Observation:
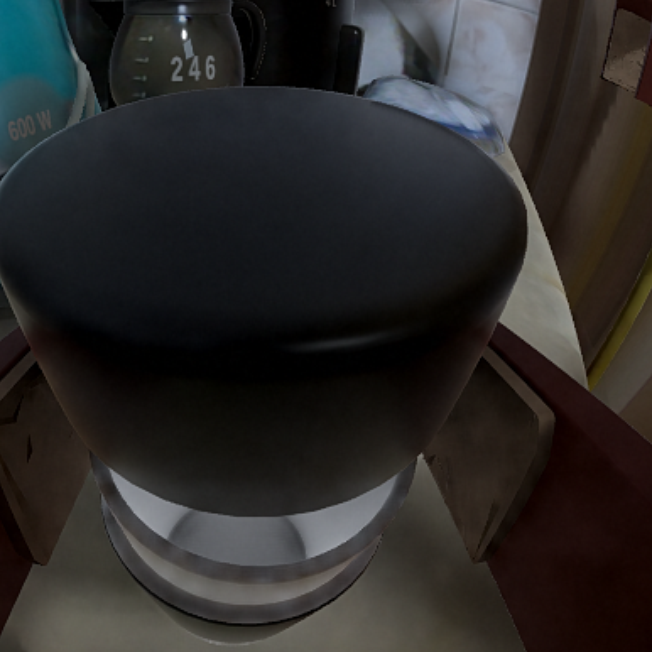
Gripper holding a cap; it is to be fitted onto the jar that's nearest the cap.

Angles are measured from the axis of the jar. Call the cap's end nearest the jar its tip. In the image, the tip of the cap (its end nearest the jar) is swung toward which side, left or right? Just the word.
right
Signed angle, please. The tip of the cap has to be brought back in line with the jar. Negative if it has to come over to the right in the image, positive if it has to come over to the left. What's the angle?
4°
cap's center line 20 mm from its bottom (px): (258, 168)
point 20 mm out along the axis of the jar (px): (272, 289)
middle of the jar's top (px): (256, 413)
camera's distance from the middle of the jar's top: 5.4 cm
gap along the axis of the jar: 0.008 m
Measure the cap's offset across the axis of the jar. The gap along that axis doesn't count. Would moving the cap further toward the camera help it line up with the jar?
Yes
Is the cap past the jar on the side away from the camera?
Yes
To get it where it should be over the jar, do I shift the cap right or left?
right
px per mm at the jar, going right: 8.2
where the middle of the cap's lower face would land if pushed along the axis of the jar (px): (252, 362)
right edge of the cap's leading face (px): (452, 327)
